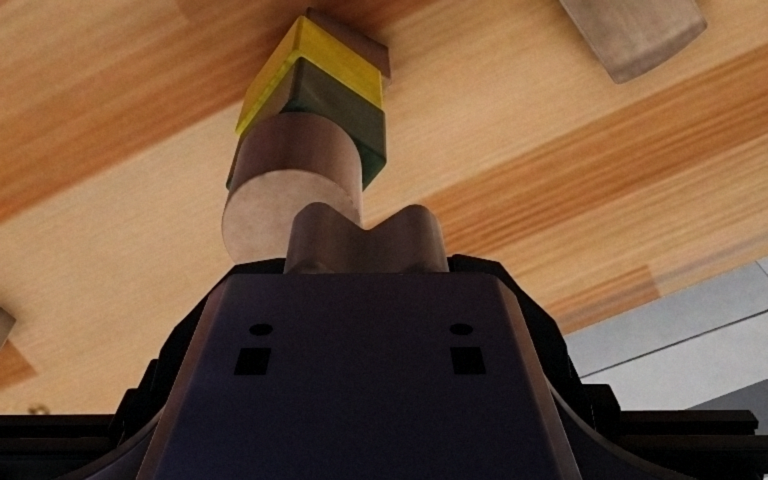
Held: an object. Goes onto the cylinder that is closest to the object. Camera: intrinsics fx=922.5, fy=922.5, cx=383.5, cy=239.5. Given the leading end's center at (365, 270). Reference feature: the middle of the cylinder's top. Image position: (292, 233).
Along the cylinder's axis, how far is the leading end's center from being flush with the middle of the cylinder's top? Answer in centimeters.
2.18 cm

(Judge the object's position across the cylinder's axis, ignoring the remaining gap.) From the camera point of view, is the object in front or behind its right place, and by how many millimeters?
In front, 6.5 mm

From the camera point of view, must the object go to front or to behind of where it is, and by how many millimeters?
To behind, 6.5 mm

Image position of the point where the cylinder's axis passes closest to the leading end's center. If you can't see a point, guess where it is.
(283, 294)

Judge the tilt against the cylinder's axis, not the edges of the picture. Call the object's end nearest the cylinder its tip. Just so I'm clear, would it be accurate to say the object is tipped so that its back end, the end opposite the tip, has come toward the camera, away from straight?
Yes

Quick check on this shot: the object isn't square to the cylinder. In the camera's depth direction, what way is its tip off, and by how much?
Away from the camera, 7°

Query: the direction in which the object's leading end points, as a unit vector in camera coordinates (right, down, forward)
[-0.02, -0.41, 0.91]

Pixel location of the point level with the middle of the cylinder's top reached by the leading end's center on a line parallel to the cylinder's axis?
(365, 210)
